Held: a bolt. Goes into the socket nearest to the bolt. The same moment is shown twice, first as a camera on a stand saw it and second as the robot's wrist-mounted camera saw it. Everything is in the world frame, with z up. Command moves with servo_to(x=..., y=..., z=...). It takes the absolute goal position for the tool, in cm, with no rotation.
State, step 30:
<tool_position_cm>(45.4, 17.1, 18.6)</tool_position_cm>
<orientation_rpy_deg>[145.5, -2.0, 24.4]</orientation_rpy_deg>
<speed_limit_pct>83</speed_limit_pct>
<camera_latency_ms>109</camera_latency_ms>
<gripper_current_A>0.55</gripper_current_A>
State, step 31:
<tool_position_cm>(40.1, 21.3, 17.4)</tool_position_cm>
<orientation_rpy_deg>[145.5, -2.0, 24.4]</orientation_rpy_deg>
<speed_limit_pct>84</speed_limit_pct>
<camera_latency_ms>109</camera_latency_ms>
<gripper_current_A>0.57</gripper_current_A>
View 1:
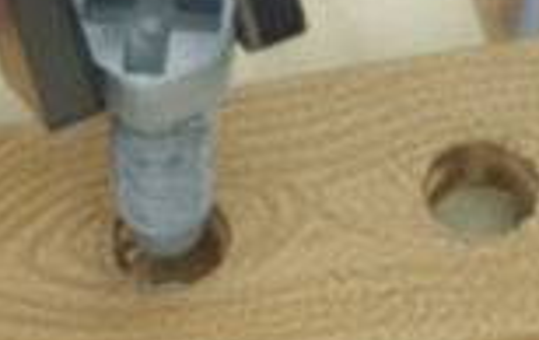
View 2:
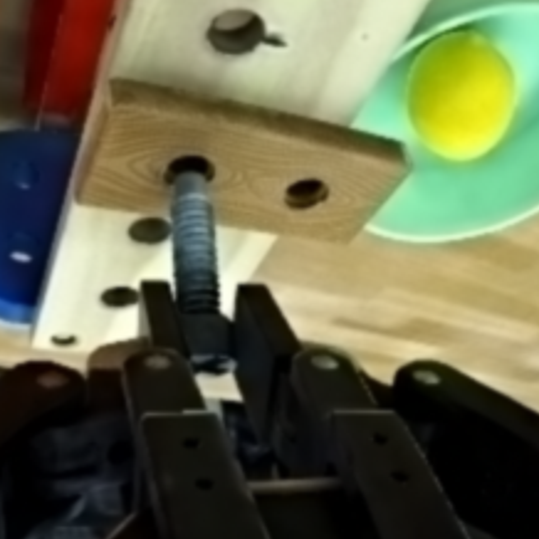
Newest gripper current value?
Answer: 0.57 A

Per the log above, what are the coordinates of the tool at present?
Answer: (40.1, 21.3, 17.4)

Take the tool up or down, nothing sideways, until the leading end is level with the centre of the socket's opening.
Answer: servo_to(x=40.1, y=21.3, z=17.2)
